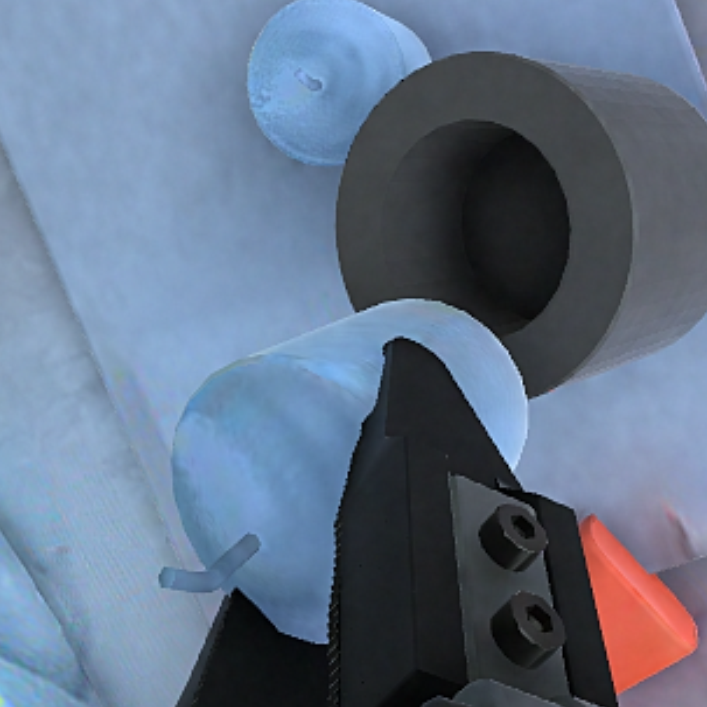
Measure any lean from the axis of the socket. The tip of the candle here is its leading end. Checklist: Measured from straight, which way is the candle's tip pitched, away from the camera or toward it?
The tip is pitched 7.1° away from the camera.

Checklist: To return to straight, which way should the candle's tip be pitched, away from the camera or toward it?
The tip should be pitched 7.1° toward the camera.

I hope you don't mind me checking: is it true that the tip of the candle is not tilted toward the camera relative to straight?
Yes

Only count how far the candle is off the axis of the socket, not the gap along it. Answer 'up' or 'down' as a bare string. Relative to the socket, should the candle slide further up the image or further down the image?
up

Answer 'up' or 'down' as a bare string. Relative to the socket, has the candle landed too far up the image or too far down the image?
down

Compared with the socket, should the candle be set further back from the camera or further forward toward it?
Further back

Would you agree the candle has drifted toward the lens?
Yes

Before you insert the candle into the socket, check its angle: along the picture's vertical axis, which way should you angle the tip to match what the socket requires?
Down

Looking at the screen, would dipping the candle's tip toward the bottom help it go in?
Yes
